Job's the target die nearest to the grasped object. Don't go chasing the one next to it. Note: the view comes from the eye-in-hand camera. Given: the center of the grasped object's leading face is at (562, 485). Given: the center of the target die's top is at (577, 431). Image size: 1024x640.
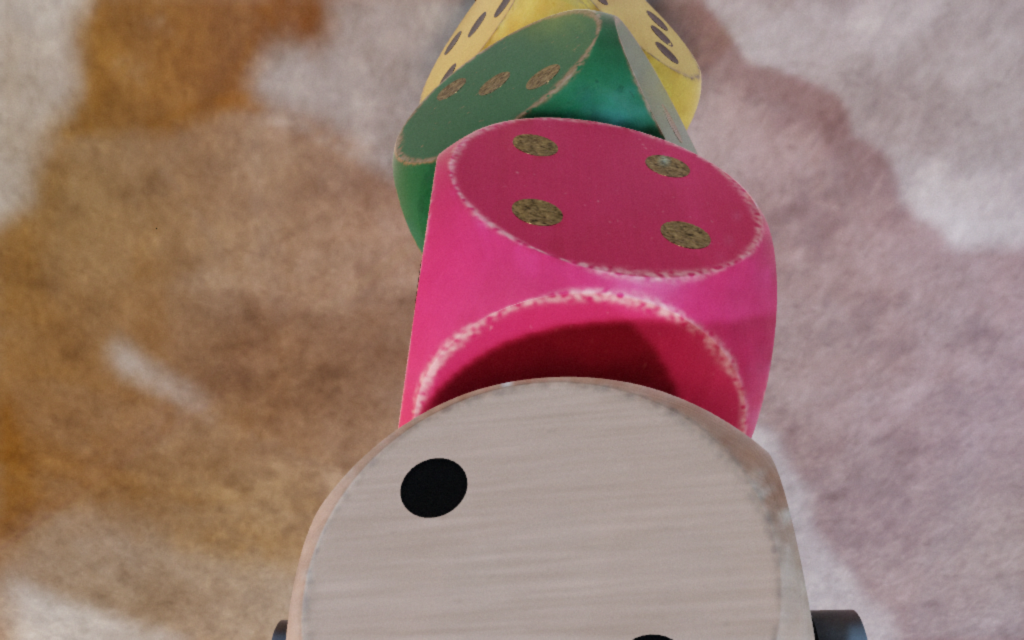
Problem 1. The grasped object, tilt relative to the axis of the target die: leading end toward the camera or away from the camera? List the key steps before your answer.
Leading end at (562, 485)
10 mm back along its center line: (564, 555)
If it were straight, that would be at (564, 544)
The difference has a component of 12.3 px away from the camera
At about 5.54 px/mm, that's 12.3 / 5.54 = 2.2 mm
Its tail end leans asin(2.2 / 10) = 13° that way, so its leading end points toward the camera
Final answer: Toward
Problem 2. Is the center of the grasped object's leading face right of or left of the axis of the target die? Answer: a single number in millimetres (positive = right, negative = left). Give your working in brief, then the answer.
Leading end at (562, 485), target die at (577, 431)
Gap along the axis ≈ 10.4 mm
Pushed straight on, it lands at (560, 430)
Its miss has a component of 17.6 px left
Scale that way ≈ 7.25 px/mm
Offset = 17.6 / 7.25 = 2.4 mm
Final answer: -2.4
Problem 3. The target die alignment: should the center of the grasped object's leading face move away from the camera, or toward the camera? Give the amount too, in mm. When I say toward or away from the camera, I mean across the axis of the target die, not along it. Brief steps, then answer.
Leading end at (562, 485), target die at (577, 431)
Gap along the axis ≈ 10.4 mm
Pushed straight on, it lands at (560, 430)
Its miss has a component of 1.2 px toward the camera
Scale that way ≈ 5.41 px/mm
Offset = 1.2 / 5.41 = 0.2 mm
Final answer: Away, 0.2 mm
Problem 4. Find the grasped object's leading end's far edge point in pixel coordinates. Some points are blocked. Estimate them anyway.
(567, 573)
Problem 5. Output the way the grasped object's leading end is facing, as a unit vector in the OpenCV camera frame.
[0.01, -0.75, 0.66]
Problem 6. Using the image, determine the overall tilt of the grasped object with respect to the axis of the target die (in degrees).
13°
